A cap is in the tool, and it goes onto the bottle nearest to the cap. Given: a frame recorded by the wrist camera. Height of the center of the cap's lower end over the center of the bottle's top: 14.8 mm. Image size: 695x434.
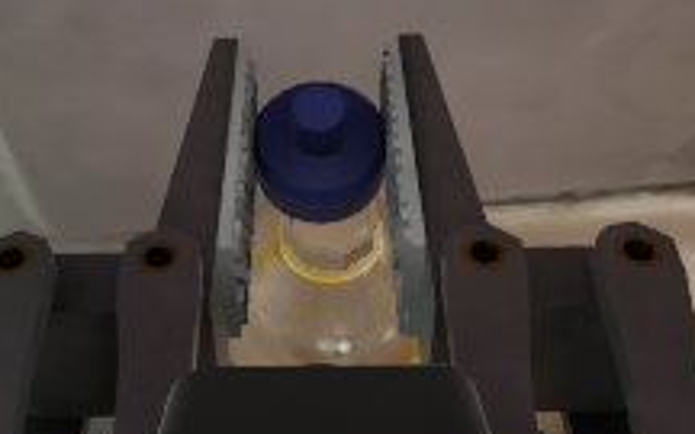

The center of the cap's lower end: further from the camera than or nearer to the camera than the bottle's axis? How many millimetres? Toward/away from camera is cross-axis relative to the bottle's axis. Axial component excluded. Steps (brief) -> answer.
Bottom at (320, 163), bottle at (330, 213)
Gap along the axis ≈ 14.8 mm
Pushed straight on, it lands at (320, 201)
Its miss has a component of 12.5 px further from the camera
Scale that way ≈ 4.29 px/mm
Offset = 12.5 / 4.29 = 2.9 mm
So: further, 2.9 mm
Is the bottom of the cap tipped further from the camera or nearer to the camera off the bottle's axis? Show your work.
If it were straight, the cap would be seen about 32° from end-on
It's seen about 26° from end-on
Its rear end leans 32 - 26 = 6° nearer to the camera, so its bottom points further from the camera
So: further
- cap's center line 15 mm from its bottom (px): (319, 126)
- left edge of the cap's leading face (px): (255, 163)
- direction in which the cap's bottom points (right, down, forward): [0.04, 0.45, 0.89]
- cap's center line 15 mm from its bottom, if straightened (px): (320, 119)
